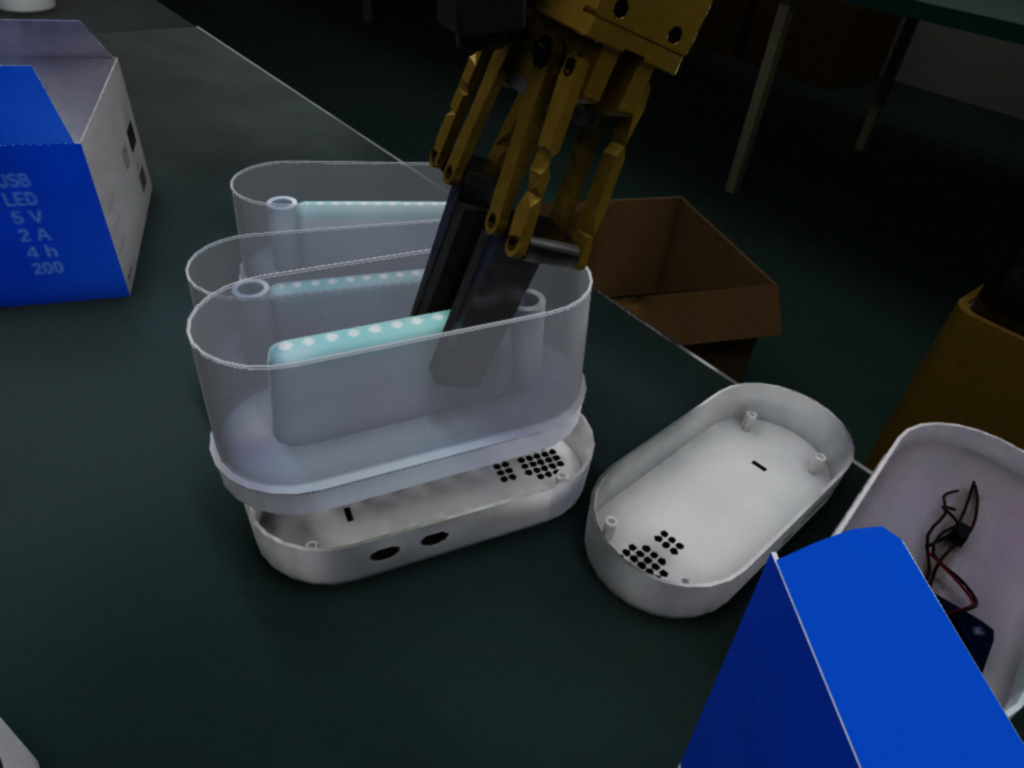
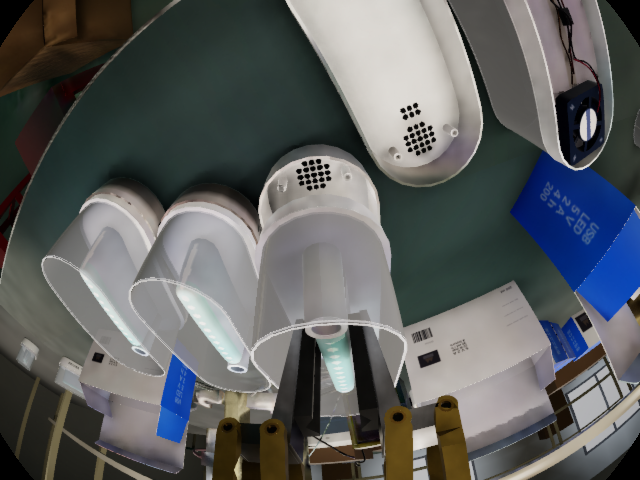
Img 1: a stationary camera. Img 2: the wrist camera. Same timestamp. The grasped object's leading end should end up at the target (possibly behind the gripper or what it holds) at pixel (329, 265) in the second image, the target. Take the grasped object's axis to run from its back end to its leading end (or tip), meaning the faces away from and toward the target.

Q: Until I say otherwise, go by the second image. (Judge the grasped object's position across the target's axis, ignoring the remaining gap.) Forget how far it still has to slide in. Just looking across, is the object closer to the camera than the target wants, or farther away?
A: farther away
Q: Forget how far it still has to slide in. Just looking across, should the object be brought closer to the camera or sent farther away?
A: closer
